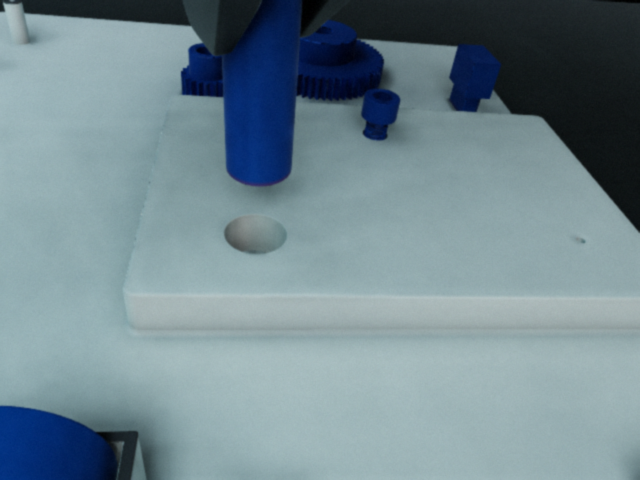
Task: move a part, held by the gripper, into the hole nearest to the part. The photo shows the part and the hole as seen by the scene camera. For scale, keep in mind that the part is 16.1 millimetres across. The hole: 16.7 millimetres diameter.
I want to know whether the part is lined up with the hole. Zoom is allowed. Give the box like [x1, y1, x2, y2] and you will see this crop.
[90, 0, 470, 380]
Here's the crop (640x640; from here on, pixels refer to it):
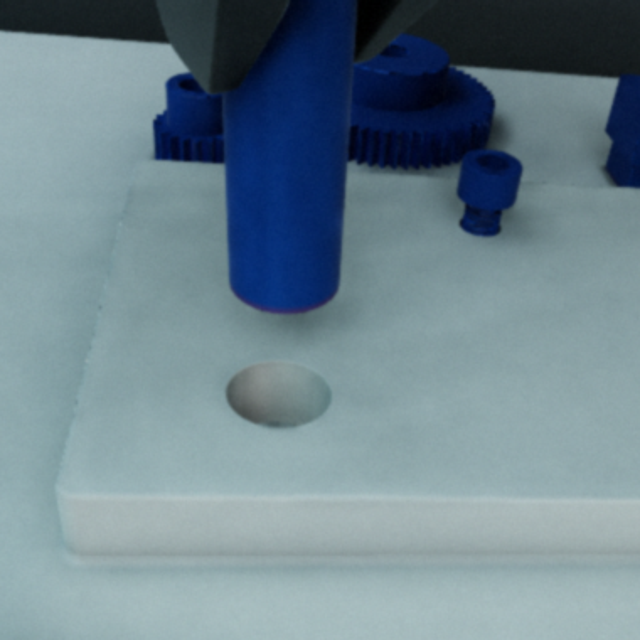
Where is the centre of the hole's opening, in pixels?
[279, 392]
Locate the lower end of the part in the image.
[284, 282]
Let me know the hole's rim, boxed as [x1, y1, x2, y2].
[226, 360, 331, 426]
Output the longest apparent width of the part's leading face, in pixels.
110 px
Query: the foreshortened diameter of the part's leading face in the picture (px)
65 px
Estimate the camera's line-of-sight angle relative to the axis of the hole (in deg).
51°
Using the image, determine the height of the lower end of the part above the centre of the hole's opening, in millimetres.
21 mm
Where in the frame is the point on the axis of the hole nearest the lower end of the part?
[284, 281]
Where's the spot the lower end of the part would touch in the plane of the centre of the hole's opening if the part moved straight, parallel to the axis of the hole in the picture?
[279, 393]
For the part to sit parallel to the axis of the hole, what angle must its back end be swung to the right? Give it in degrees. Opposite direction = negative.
2
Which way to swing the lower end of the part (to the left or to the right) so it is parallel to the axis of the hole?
Left
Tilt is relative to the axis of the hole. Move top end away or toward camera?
away
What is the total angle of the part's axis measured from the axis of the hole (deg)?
4°
